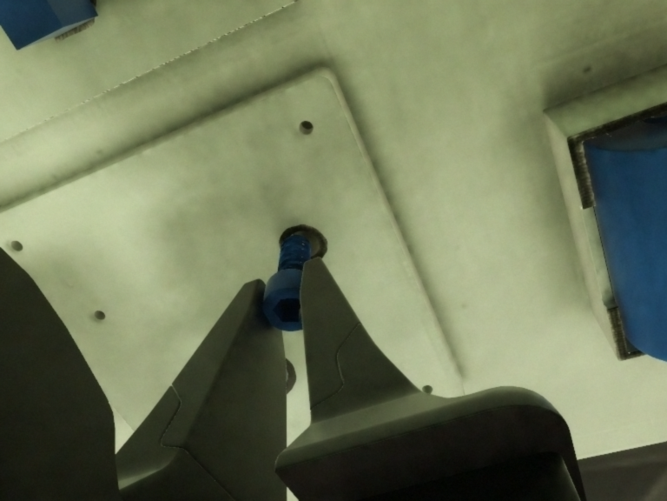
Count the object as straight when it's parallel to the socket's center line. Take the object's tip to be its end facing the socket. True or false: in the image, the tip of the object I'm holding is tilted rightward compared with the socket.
False
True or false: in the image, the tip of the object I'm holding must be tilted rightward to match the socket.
True
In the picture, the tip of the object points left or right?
left
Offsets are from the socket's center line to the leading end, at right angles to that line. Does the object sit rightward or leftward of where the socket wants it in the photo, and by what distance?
Leftward, 2 mm
